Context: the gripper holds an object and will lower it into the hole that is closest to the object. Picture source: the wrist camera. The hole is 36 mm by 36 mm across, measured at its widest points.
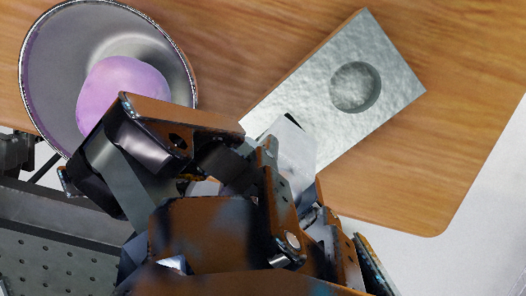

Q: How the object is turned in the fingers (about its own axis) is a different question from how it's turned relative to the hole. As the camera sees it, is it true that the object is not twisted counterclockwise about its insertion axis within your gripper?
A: No
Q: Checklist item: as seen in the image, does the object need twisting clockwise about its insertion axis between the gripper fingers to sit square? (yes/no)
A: Yes
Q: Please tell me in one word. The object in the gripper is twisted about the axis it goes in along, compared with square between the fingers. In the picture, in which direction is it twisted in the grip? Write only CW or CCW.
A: CCW
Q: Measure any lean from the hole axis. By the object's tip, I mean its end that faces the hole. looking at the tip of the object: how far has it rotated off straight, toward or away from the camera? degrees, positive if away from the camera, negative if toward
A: -2.4°
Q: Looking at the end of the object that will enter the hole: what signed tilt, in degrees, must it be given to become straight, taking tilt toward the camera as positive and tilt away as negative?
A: -2.4°
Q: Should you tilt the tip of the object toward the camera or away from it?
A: away
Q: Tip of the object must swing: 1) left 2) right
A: 1
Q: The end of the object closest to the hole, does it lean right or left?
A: It leans right.
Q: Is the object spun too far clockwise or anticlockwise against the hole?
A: anticlockwise
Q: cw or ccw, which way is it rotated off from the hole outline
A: ccw
